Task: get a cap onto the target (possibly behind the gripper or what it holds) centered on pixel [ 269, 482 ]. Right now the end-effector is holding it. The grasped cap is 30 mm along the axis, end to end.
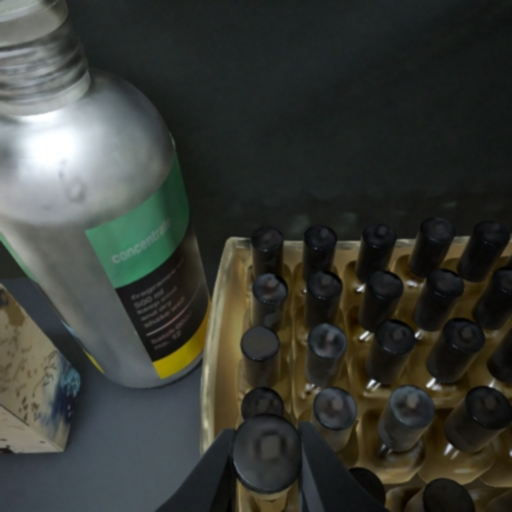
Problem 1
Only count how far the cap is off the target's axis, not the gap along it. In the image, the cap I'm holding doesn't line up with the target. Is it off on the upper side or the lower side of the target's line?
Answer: lower
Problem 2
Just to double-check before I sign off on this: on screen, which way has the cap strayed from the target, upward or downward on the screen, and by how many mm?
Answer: Downward, 3.4 mm
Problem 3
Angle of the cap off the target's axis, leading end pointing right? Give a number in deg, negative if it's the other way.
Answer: -1.1
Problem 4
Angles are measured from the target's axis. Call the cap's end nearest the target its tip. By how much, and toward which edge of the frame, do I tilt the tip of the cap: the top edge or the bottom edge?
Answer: 8.1° toward the bottom edge
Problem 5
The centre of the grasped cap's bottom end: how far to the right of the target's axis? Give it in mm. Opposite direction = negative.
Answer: 0.3
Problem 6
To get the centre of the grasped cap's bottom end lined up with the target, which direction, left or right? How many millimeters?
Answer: 0.3 mm left
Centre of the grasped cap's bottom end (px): [267, 466]
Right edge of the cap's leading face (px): [297, 465]
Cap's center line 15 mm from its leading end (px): [267, 459]
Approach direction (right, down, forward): [0.05, 0.62, 0.78]
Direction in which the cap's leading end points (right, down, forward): [0.03, 0.51, 0.86]
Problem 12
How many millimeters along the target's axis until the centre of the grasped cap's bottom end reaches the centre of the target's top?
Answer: Can't tell exactly when looking along the axis: probably 32 to 50 mm. A look from the side would help.
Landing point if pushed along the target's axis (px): [270, 494]
